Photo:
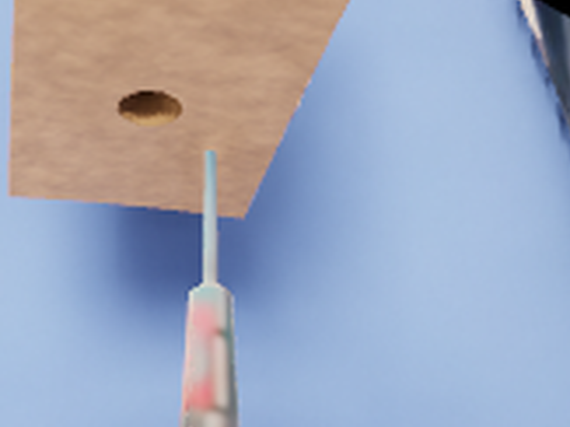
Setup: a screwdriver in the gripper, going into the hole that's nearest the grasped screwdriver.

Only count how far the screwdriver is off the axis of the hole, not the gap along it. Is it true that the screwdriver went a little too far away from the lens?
Yes
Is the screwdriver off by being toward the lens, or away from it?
Away from the lens, 7.5 mm.
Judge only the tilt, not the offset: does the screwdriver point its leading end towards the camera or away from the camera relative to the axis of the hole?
Towards
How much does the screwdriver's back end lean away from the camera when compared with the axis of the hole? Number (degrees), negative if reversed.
+5
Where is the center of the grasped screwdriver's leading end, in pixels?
(210, 152)
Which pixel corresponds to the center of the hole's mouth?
(149, 108)
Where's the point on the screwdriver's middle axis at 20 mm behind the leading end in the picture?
(210, 299)
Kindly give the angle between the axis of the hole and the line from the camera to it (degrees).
50
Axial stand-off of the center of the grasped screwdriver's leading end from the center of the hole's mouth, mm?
0.8 mm
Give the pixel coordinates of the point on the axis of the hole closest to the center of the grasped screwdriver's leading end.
(149, 113)
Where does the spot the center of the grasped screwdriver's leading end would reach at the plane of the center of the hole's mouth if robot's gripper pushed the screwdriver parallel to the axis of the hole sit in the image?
(210, 147)
